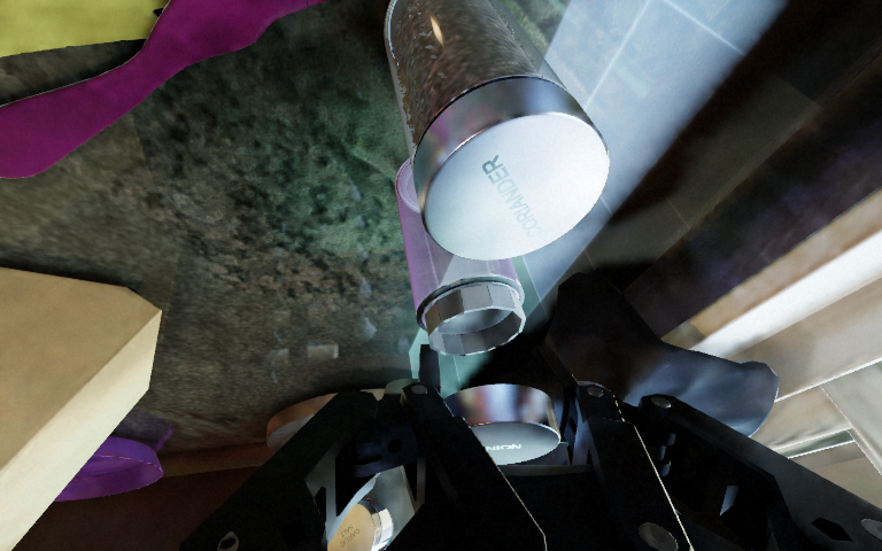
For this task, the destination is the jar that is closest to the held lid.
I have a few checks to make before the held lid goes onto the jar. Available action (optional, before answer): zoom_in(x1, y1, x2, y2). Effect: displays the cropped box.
zoom_in(340, 230, 600, 490)
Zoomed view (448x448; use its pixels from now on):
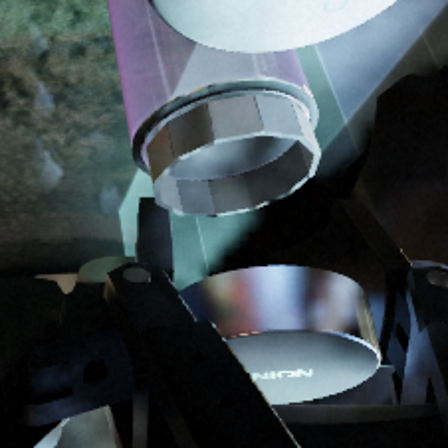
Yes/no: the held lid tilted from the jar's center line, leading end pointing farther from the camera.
Yes
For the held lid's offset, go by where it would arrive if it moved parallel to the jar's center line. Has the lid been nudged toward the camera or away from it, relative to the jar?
Away from it
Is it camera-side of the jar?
No.
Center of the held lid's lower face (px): [264, 312]
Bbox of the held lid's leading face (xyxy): [163, 265, 367, 349]
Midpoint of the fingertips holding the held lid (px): [243, 233]
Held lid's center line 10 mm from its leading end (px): [270, 360]
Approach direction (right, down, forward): [-0.18, -0.79, 0.58]
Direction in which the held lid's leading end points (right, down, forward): [-0.03, -0.74, 0.68]
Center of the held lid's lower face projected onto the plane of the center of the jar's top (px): [236, 206]
